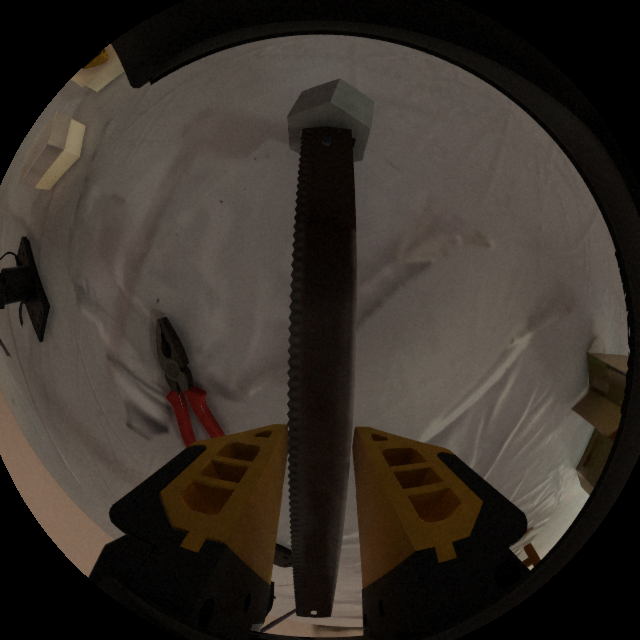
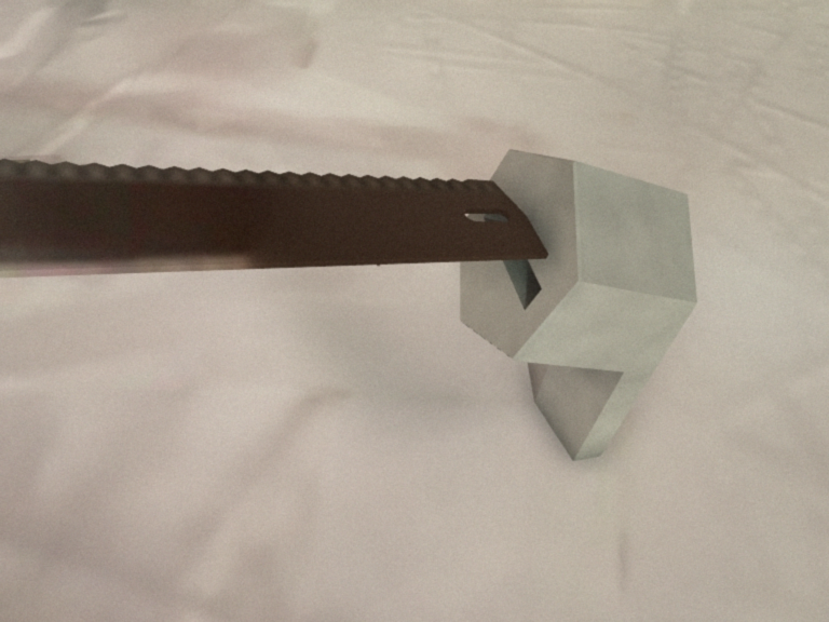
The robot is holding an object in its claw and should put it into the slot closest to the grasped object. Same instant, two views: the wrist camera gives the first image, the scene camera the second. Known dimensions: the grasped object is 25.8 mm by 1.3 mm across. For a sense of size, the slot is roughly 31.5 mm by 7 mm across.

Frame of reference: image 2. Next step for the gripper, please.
Tilt the object's back end 10° up in the image and 5° farther from the camera, pivoting on its leading end. Turn it 3° clockwise, as seen from its back end. Shift the object 7.8 mm down in the image and 5.1 mm farther from the camera. Then push it straight in.
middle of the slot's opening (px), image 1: (327, 138)
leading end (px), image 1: (327, 127)
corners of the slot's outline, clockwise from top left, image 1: (299, 130), (355, 138), (354, 147), (299, 139)
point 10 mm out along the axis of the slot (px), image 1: (323, 148)
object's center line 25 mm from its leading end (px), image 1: (326, 158)
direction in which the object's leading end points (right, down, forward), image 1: [0.03, -1.00, 0.07]
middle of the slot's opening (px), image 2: (510, 250)
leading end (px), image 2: (525, 217)
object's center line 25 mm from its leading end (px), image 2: (429, 217)
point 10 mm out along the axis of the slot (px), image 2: (474, 243)
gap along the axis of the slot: 1.6 mm
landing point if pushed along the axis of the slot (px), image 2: (531, 219)
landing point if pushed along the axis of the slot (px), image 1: (327, 125)
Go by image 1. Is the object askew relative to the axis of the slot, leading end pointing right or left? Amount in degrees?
10° left
